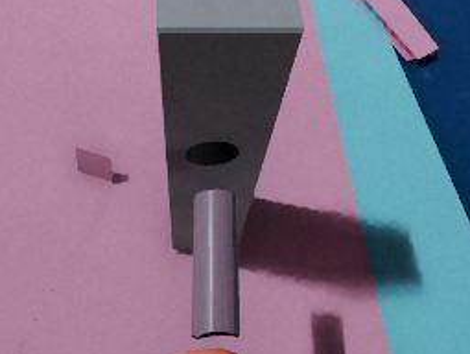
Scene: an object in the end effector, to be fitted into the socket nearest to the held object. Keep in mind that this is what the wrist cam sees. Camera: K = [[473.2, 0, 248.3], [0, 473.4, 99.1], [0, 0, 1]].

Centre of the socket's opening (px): (212, 154)
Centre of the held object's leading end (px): (215, 196)
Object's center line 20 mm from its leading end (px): (219, 299)
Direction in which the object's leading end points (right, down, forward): [-0.07, -0.85, 0.53]
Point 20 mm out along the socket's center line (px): (218, 242)
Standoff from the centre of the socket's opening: 11.2 mm
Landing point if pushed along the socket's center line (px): (212, 148)
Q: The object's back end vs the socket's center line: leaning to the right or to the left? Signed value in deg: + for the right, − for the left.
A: -1
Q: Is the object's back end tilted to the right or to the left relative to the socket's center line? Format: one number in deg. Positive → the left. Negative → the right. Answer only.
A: 1
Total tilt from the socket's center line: 2 degrees
